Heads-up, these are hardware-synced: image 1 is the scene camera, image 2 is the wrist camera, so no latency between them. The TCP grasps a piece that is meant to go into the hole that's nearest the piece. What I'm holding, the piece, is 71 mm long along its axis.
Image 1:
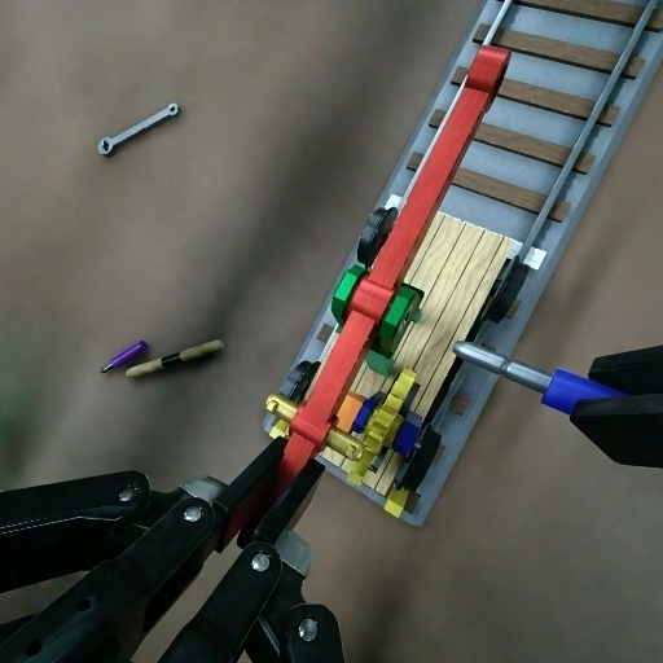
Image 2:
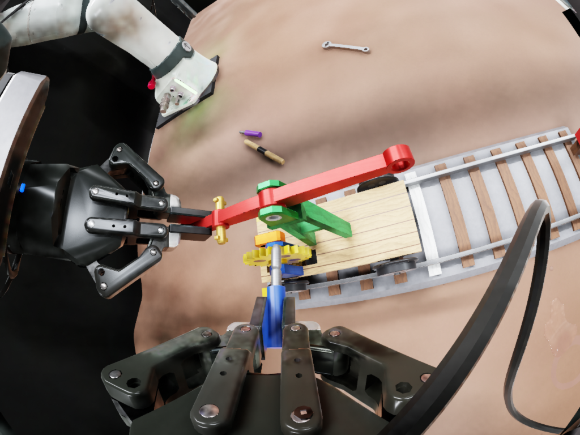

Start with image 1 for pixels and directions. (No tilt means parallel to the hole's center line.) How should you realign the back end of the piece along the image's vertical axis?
Tilt it down
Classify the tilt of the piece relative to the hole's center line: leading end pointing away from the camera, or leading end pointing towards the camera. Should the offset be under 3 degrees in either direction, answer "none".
away
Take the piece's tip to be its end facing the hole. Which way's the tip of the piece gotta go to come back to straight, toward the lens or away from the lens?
Toward
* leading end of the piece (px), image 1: (455, 346)
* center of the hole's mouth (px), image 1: (405, 318)
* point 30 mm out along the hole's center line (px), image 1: (483, 355)
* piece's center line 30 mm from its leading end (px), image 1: (544, 382)
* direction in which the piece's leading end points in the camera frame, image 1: [-0.79, -0.37, 0.49]
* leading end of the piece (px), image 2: (276, 245)
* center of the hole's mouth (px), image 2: (273, 218)
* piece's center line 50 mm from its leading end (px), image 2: (276, 315)
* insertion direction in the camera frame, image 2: [-0.11, -0.94, 0.33]
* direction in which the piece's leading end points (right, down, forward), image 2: [-0.02, -0.84, 0.54]
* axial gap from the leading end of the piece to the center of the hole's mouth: 20.2 mm
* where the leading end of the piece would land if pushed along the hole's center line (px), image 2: (273, 218)
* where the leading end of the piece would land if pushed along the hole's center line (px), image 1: (404, 322)
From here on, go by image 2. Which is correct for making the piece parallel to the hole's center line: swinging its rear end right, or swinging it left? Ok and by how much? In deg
right, 5 degrees
